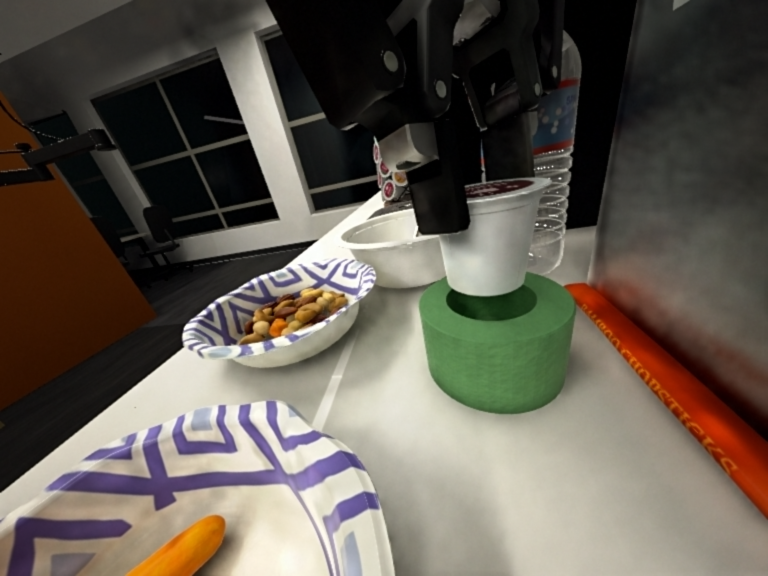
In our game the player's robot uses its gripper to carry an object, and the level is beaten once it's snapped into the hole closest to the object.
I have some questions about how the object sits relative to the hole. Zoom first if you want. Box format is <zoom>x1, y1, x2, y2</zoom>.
<zoom>360, 130, 600, 370</zoom>
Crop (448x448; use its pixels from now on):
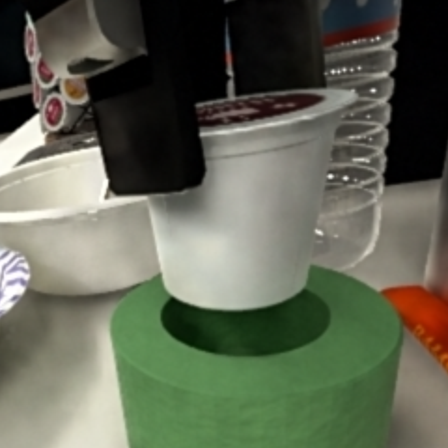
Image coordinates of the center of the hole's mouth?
(240, 311)
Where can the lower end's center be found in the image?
(231, 280)
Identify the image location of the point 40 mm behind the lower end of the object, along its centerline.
(228, 130)
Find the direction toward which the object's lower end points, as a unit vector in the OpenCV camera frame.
[0.19, 0.89, 0.42]
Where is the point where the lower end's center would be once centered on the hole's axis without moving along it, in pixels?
(239, 282)
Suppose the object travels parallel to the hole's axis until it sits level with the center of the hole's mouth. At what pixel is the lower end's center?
(232, 309)
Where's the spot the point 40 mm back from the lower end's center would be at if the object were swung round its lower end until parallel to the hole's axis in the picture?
(227, 130)
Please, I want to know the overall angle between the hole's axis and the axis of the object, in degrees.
1 degree
